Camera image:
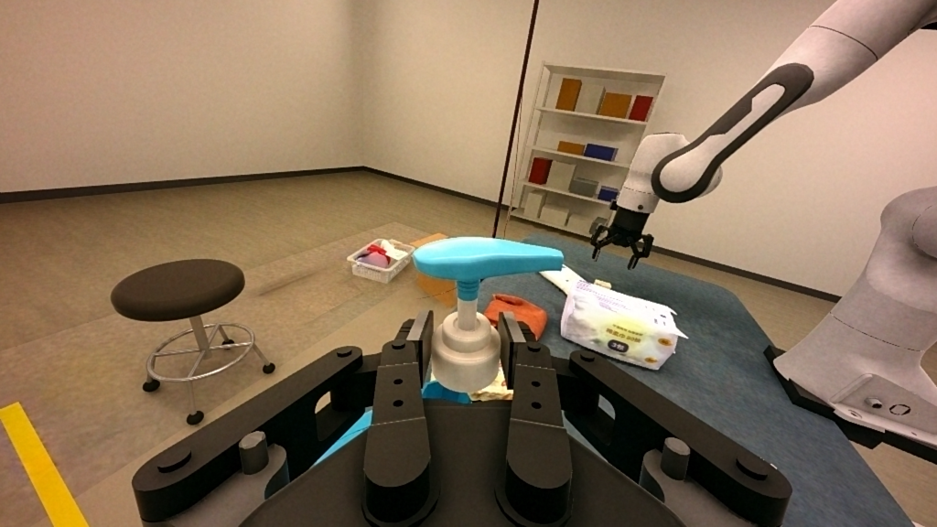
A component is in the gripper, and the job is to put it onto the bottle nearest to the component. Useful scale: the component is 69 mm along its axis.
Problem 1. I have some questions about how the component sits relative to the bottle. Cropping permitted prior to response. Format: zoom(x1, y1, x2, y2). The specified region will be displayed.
zoom(230, 200, 550, 520)
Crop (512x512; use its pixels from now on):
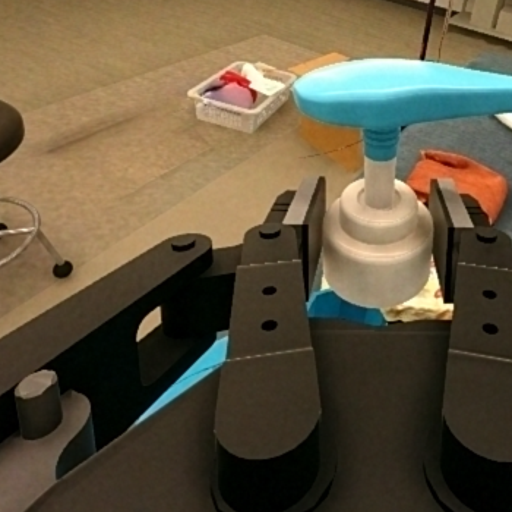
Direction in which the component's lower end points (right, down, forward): [-0.03, 0.90, 0.43]
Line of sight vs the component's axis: 45 degrees
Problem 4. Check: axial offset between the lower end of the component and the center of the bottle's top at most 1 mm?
No
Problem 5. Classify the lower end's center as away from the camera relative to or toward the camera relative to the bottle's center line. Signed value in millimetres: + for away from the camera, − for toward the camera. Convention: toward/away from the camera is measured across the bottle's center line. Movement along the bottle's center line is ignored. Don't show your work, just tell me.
5
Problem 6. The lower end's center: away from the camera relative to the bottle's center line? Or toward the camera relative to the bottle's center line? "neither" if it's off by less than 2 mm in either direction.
Away
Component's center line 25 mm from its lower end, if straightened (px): (389, 203)
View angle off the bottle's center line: 39 degrees
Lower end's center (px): (376, 263)
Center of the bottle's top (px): (343, 319)
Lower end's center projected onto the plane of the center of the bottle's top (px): (367, 311)
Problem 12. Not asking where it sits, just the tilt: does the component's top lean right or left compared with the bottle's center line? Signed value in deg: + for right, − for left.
-7
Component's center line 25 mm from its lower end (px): (378, 202)
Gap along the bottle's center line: 23 mm
